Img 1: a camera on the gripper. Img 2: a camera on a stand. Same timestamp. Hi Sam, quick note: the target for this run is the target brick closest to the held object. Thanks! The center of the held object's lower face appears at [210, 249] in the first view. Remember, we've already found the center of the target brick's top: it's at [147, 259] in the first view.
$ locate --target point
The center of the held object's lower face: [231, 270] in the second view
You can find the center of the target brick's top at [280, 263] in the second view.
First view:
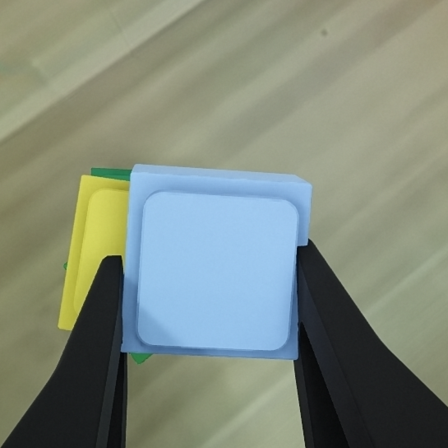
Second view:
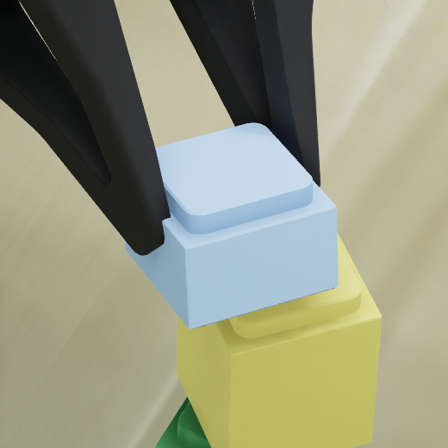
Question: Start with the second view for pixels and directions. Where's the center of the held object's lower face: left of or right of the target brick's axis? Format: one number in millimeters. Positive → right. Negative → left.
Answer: -9.7

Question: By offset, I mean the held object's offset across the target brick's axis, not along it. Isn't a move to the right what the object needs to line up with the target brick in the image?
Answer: Yes
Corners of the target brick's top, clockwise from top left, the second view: [194, 233], [319, 203], [367, 294], [240, 326]

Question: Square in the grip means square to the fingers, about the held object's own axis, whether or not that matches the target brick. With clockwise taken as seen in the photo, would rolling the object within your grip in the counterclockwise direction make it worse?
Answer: No
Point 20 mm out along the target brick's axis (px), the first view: [150, 255]
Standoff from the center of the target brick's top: 5.4 mm
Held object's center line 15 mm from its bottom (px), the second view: [228, 205]
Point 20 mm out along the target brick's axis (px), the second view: [284, 192]

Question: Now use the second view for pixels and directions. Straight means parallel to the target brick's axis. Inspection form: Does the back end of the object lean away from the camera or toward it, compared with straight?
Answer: The back end leans 12.2° away from the camera.

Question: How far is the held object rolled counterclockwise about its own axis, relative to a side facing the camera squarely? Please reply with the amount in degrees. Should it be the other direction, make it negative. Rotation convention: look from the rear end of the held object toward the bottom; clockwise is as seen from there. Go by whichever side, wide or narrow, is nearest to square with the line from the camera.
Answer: 22.7
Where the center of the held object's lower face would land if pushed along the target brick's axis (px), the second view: [230, 289]
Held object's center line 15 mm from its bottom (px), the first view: [214, 263]

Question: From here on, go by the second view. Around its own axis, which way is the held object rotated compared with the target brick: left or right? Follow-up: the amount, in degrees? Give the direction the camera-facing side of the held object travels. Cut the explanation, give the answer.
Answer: Right, 4.5 degrees

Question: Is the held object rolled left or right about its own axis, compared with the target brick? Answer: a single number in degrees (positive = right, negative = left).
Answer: 4.5
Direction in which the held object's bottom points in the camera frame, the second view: [0.01, 0.86, 0.51]

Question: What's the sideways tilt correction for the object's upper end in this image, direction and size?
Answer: Right, 4.0°
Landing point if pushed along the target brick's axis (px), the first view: [207, 250]

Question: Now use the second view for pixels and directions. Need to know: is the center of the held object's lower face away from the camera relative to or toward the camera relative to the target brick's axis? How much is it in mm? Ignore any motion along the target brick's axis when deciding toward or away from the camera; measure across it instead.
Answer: Toward, 7.6 mm

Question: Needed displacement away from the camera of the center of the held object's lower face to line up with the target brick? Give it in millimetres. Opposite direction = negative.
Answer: 7.6
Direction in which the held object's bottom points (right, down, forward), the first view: [-0.10, -0.10, 0.99]
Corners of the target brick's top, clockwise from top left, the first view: [90, 185], [221, 203], [204, 334], [70, 318]

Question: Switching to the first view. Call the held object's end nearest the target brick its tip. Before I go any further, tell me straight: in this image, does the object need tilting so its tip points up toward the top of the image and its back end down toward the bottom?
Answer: No

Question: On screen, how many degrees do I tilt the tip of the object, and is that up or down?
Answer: 12.6°, down
